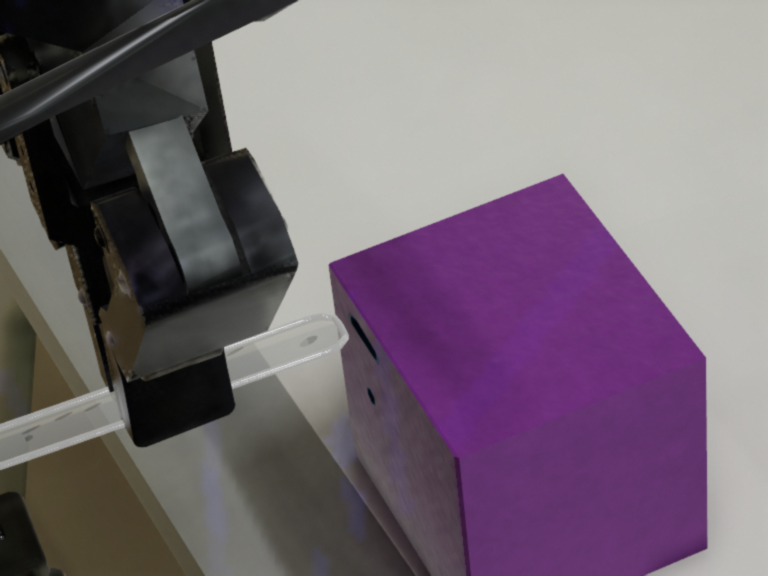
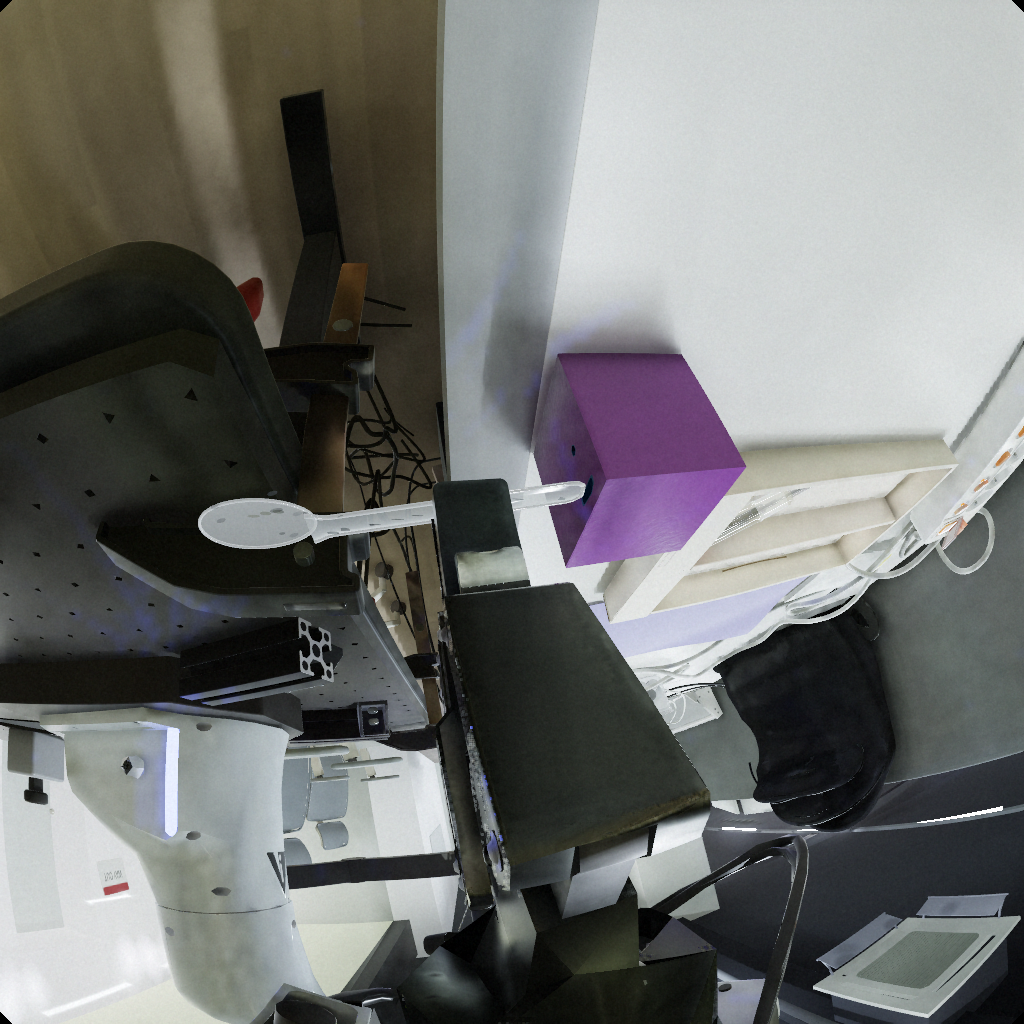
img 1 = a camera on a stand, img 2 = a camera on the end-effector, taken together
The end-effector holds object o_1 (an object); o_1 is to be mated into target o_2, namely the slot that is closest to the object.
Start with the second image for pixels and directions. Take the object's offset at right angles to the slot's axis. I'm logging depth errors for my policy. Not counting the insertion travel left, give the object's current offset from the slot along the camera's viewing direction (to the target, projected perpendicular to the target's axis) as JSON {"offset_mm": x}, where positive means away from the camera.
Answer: {"offset_mm": -3.6}

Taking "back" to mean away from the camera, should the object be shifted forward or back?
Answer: back
